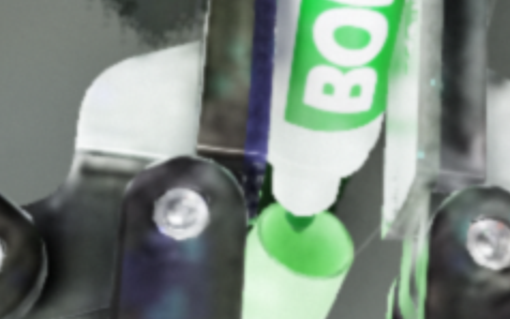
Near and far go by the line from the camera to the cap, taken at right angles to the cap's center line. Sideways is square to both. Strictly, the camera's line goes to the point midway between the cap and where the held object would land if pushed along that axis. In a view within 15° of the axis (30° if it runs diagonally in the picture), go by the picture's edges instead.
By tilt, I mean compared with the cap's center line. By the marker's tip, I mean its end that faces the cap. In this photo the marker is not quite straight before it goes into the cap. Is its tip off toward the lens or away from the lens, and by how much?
Away from the lens, 7.5°

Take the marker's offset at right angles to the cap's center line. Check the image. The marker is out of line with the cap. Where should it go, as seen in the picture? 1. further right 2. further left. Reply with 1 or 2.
1

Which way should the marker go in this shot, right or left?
It should go right.

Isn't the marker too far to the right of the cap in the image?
No

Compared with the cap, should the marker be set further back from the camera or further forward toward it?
Further back

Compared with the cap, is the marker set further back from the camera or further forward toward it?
Further forward

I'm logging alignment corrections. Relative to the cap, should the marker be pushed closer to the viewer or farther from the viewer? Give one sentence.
It should be pushed farther from the viewer.

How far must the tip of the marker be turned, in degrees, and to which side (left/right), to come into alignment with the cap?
11.1 degrees, left
